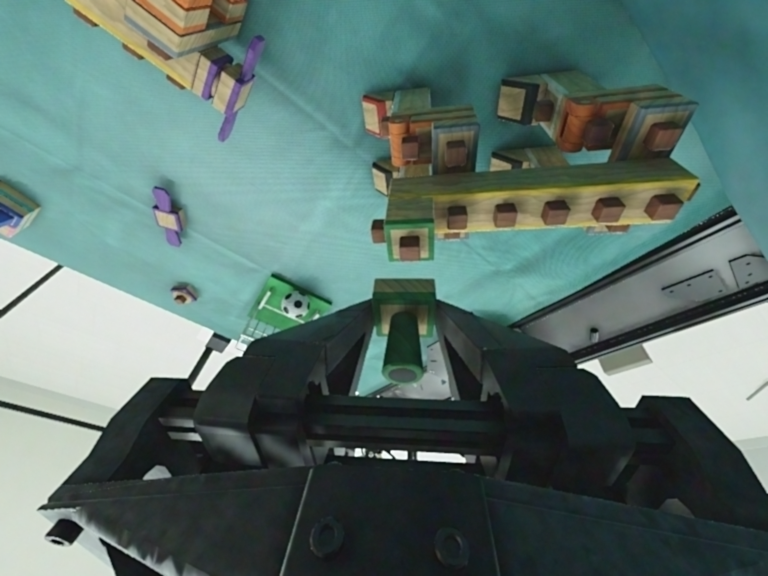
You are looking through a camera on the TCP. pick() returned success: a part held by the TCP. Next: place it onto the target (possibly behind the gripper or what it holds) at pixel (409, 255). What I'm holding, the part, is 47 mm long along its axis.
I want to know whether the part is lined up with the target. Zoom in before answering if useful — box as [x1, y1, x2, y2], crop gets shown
[300, 210, 490, 400]
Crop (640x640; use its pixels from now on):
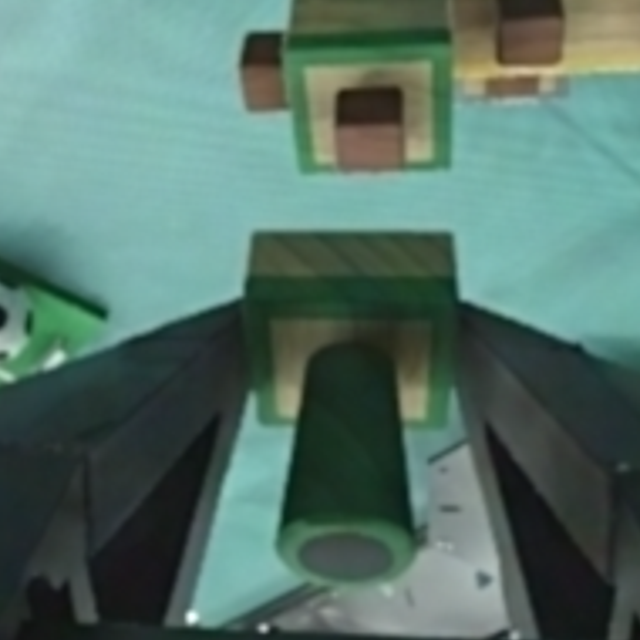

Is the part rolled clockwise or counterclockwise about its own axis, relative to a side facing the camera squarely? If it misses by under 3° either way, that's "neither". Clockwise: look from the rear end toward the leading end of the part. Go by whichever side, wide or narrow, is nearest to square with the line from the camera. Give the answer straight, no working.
neither

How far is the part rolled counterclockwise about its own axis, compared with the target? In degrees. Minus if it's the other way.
-3

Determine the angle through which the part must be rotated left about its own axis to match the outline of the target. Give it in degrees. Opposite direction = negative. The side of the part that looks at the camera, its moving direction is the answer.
3

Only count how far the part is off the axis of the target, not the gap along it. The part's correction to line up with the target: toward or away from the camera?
Toward

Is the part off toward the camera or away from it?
away
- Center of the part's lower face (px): (352, 296)
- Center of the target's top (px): (368, 152)
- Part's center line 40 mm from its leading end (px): (346, 510)
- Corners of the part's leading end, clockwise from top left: (249, 224), (456, 225), (444, 359), (264, 356)
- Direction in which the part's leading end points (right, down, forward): [0.07, -0.71, 0.71]
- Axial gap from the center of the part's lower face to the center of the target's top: 34.4 mm
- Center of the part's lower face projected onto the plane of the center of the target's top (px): (360, 159)
